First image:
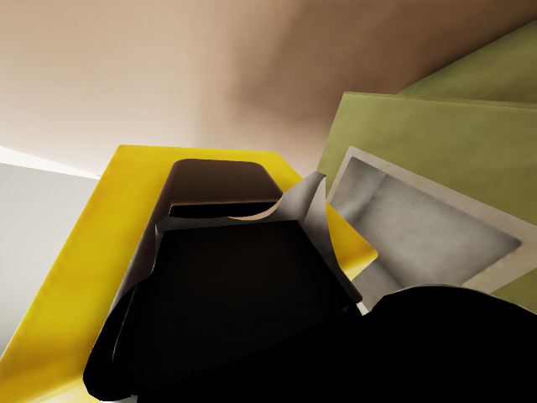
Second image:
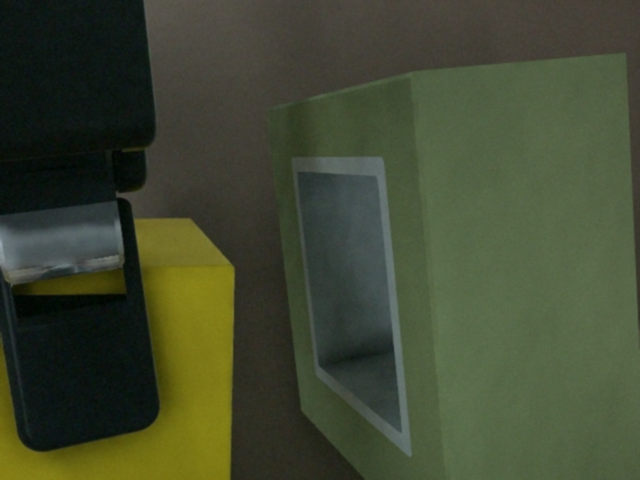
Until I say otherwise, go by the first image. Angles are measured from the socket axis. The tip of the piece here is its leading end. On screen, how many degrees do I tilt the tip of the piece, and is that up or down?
5°, down
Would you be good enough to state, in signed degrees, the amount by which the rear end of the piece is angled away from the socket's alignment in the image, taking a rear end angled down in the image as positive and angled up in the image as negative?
+5°
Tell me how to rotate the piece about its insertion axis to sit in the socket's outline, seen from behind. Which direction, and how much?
Counterclockwise, 5 degrees
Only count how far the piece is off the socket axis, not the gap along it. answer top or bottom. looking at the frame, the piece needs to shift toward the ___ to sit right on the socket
bottom
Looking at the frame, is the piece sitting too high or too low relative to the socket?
Too high
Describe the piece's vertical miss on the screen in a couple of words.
Too far up
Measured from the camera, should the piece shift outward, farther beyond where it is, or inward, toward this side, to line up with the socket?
Inward
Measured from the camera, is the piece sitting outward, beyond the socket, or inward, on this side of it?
Outward
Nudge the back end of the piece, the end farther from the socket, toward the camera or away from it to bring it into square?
Away from it
